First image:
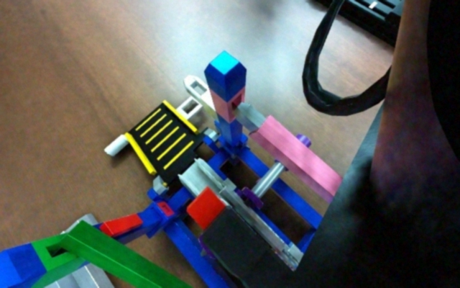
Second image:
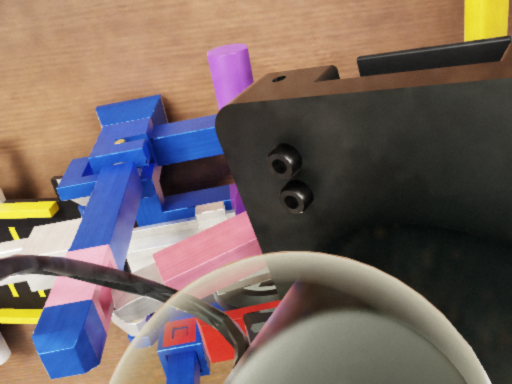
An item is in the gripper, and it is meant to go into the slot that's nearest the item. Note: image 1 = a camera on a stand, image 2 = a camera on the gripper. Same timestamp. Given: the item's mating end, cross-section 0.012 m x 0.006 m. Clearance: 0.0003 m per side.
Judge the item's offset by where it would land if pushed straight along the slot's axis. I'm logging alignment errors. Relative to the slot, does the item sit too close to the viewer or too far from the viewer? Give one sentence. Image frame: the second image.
It sits too close to the viewer.
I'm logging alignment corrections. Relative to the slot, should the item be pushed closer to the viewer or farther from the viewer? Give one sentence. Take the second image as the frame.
It should be pushed farther from the viewer.
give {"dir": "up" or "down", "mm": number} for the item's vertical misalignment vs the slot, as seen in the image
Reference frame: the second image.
{"dir": "down", "mm": 5}
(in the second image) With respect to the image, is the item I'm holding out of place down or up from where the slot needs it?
down
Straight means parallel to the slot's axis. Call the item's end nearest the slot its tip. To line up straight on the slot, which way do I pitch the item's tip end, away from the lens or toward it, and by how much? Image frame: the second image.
Away from the lens, 9.8°
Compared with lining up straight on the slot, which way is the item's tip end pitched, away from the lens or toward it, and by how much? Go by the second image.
Toward the lens, 9.8°
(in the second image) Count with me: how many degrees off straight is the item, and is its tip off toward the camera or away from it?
9.8 degrees, toward the camera.
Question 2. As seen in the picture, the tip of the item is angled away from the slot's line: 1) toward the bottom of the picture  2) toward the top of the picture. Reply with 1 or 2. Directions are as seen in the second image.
1
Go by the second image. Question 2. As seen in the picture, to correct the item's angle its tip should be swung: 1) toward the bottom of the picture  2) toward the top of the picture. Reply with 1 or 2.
2
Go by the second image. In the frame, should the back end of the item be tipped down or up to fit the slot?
down
